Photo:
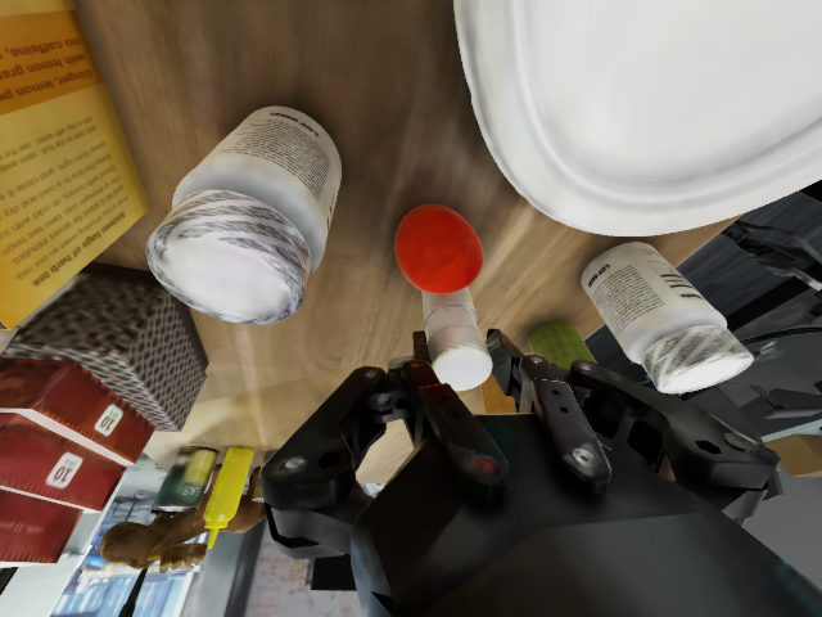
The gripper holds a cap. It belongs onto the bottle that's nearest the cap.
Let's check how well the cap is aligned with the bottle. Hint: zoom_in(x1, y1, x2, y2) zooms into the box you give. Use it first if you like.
zoom_in(380, 290, 510, 420)
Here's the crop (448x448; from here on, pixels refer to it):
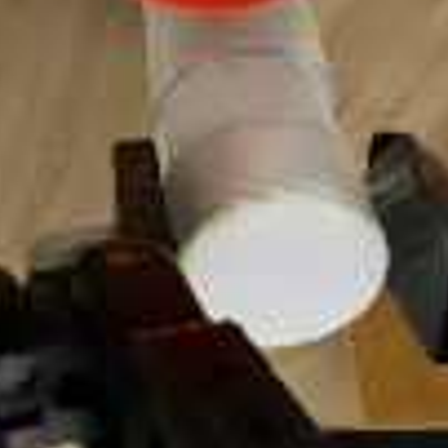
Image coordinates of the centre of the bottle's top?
[254, 167]
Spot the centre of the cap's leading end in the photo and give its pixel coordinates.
[259, 189]
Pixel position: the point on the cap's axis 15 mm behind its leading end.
[276, 255]
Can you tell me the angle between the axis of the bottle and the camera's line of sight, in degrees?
55
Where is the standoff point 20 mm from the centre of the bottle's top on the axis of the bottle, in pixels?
[273, 271]
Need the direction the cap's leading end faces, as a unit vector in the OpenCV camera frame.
[-0.05, -0.57, 0.82]
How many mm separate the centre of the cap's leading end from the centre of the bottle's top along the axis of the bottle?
5.8 mm
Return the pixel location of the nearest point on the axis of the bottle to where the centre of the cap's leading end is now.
[259, 196]
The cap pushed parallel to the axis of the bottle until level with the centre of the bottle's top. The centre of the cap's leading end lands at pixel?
[254, 161]
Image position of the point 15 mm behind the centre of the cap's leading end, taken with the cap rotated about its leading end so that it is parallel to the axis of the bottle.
[273, 269]
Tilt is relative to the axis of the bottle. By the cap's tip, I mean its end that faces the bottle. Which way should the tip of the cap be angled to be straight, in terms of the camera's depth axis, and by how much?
Toward the camera, 13°
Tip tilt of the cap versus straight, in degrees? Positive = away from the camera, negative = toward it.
+13°
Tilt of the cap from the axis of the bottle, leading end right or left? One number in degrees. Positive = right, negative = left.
-3
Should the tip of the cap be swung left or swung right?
It should be swung right.
